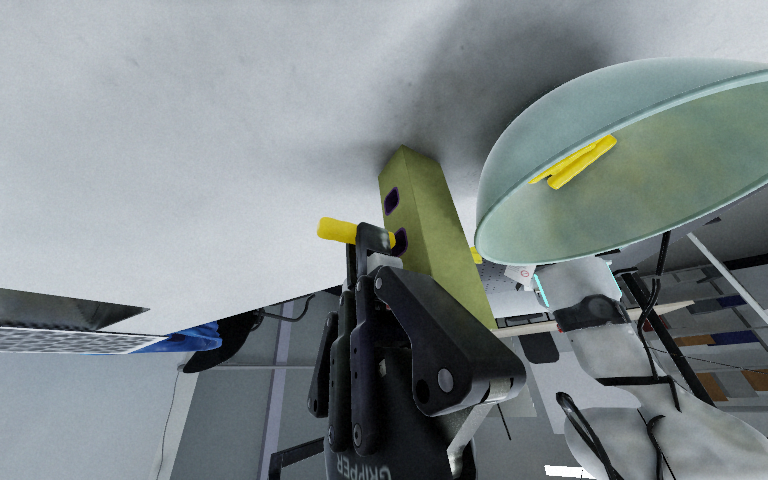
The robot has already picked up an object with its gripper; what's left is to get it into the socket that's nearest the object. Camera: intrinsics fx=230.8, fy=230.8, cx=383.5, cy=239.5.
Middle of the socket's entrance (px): (398, 243)
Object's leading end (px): (392, 242)
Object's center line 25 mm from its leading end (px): (360, 235)
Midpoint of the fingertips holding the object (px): (368, 233)
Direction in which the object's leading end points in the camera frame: [0.85, 0.19, 0.50]
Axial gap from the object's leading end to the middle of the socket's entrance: 6.9 mm
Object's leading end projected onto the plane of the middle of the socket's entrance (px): (400, 244)
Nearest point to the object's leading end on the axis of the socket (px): (390, 241)
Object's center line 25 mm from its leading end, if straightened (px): (360, 234)
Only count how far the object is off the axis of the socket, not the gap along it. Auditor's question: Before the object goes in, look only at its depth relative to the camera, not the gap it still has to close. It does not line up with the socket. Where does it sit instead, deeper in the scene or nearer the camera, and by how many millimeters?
Nearer the camera, 2.8 mm
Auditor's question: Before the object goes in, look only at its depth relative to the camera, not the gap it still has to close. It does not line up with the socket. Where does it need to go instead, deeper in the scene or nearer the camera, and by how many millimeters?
Deeper in the scene, 2.8 mm
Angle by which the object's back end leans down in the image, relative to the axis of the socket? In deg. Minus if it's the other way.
1
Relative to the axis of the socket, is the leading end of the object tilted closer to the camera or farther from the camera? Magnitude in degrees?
0°
